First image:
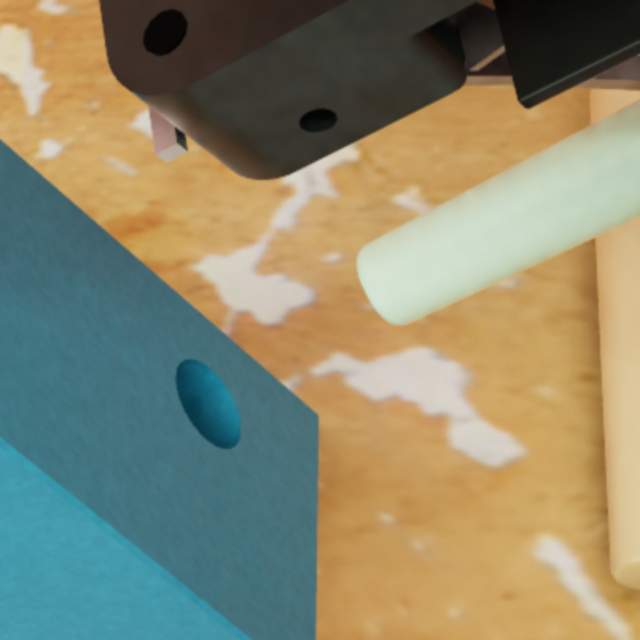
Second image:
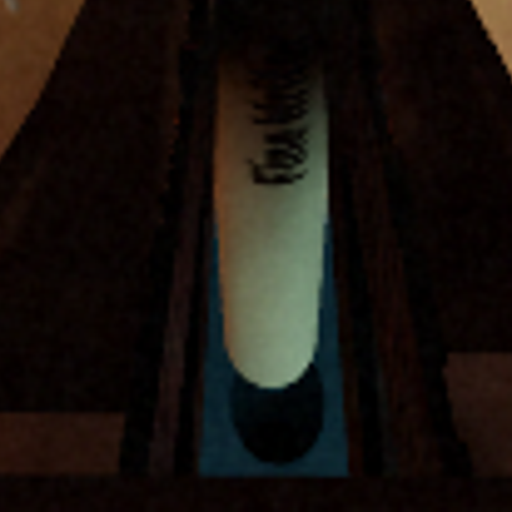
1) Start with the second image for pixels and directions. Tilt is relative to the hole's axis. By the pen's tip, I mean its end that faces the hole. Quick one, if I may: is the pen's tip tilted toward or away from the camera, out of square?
Toward
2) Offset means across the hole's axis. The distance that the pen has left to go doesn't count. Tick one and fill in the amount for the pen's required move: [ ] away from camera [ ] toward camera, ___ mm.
Away from camera, 2.0 mm
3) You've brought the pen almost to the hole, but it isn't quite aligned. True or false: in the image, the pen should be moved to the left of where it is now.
False
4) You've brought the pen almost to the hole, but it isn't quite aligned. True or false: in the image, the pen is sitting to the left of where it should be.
True
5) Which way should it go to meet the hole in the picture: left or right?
Right
